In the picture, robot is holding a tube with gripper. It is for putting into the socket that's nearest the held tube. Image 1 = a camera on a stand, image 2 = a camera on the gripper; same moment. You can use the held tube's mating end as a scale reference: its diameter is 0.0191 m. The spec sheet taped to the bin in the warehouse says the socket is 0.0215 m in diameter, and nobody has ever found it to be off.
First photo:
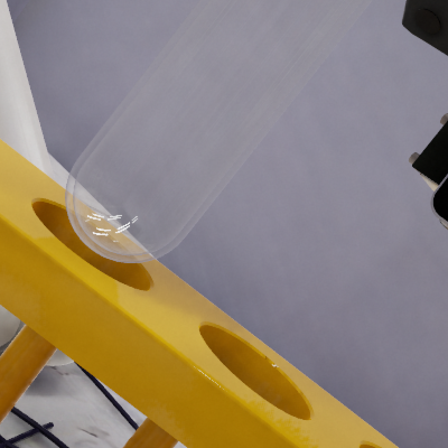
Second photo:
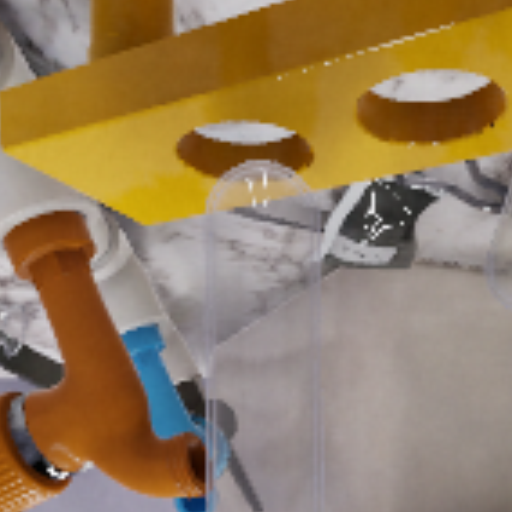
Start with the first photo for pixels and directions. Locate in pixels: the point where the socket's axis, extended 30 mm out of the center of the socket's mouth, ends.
[213, 89]
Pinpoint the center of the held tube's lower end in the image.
[92, 248]
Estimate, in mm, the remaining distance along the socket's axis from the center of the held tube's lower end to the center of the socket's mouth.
0.4 mm
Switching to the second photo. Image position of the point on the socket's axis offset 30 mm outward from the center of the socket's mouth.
[247, 338]
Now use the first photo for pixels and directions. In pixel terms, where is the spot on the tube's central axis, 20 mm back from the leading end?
[175, 143]
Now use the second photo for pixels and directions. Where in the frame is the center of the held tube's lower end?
[261, 166]
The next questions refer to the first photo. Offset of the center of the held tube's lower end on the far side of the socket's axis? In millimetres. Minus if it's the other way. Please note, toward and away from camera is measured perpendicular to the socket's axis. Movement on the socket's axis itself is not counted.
-4.3
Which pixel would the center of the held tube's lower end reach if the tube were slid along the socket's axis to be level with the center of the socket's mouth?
[91, 250]
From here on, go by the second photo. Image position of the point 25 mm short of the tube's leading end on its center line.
[263, 315]
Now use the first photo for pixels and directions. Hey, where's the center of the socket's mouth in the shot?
[94, 243]
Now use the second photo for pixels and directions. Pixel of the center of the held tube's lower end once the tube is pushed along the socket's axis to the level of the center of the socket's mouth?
[261, 163]
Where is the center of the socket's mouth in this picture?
[245, 154]
